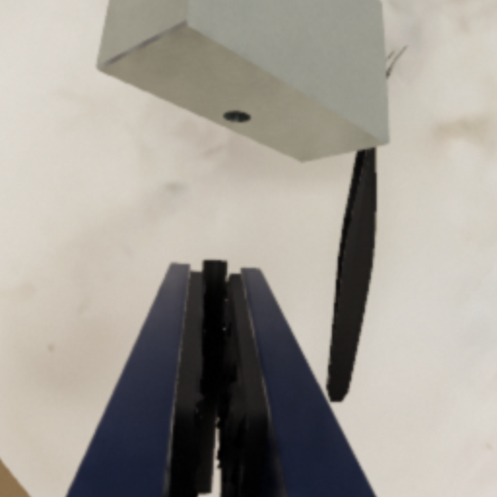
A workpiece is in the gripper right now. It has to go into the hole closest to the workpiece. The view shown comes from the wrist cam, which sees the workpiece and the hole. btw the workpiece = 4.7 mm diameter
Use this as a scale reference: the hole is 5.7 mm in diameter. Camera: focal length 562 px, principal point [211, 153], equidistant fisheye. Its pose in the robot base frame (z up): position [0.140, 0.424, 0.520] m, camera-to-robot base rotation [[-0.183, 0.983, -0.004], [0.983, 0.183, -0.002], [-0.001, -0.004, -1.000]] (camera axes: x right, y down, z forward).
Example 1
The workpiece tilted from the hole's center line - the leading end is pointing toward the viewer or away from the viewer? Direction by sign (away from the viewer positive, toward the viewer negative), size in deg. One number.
-4
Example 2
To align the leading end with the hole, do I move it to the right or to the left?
Right
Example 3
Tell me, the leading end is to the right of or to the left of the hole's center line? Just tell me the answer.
Left
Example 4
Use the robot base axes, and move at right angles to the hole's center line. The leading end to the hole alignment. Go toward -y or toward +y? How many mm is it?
+y, 2.1 mm
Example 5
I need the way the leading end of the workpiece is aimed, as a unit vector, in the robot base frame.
[-0.96, -0.11, -0.25]
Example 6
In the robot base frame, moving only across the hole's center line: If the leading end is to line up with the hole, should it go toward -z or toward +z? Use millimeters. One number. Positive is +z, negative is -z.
-0.2
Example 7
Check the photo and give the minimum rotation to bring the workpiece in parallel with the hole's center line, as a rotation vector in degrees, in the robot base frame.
[1, -4, -1]
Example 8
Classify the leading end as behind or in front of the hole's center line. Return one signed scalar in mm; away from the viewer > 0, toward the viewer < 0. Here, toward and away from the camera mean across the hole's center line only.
-0.3
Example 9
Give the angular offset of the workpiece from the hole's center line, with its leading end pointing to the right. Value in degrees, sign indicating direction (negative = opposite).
-1
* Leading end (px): [215, 260]
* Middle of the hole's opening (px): [237, 116]
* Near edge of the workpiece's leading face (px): [215, 259]
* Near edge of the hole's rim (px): [237, 111]
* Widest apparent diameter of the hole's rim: 28 px
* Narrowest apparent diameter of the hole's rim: 11 px
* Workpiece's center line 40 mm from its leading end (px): [201, 466]
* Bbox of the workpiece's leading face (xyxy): [202, 259, 227, 261]
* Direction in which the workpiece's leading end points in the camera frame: [0.07, -0.97, 0.25]
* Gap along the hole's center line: 29.6 mm
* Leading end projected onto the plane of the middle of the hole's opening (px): [226, 115]
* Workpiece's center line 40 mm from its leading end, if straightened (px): [197, 470]
